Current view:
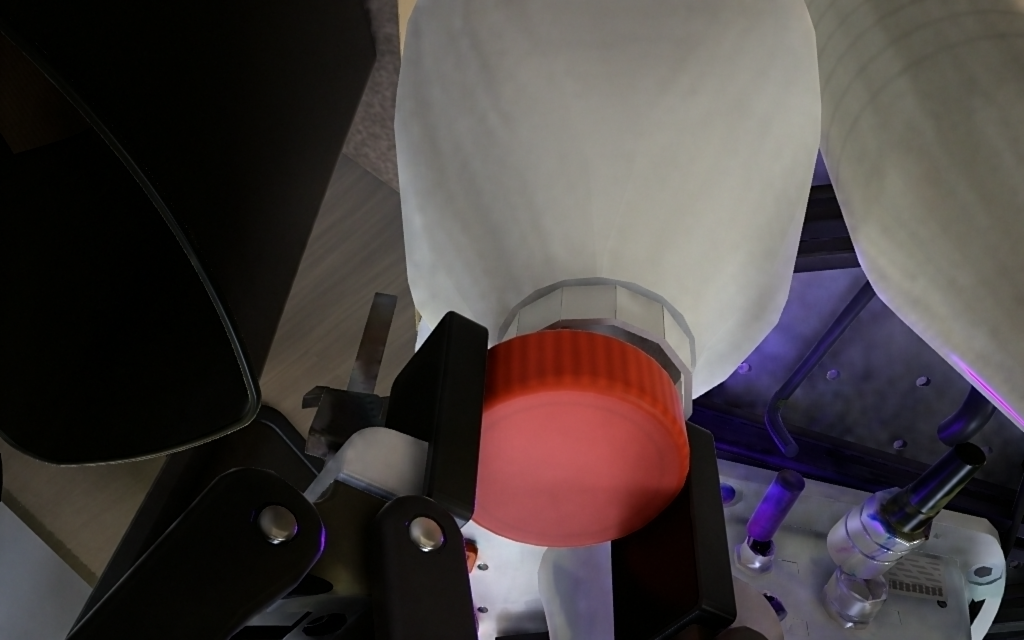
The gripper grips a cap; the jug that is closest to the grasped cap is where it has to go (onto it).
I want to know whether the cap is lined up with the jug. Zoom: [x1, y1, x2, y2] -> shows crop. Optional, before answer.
[280, 110, 770, 600]
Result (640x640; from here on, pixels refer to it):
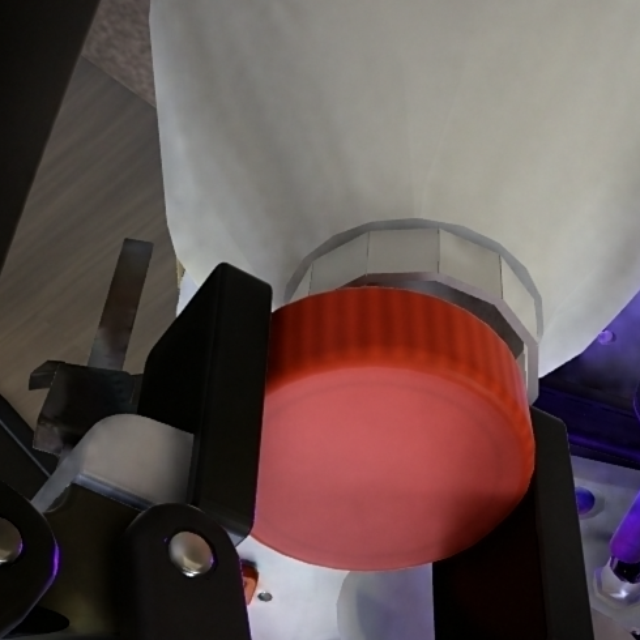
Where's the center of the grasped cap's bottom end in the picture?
(367, 398)
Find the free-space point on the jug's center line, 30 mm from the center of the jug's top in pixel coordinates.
(403, 552)
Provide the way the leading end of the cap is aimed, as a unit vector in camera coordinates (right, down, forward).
[0.01, -0.64, 0.77]
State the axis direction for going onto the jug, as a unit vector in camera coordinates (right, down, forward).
[0.09, -0.60, 0.79]
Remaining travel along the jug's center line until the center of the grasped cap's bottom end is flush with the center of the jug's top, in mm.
4.7 mm
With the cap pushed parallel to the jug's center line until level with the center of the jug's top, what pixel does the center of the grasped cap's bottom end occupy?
(369, 374)
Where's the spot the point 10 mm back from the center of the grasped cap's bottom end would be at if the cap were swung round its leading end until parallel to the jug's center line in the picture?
(363, 454)
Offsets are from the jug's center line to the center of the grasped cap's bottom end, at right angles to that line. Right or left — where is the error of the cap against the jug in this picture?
Left
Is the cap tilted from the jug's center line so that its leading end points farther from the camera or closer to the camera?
closer
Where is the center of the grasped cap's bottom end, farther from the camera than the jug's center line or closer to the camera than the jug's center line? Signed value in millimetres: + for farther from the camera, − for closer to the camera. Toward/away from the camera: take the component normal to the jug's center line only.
0.4
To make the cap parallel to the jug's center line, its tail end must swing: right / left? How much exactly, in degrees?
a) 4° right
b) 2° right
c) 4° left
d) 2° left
c
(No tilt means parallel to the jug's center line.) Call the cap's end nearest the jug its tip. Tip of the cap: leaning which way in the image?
Left
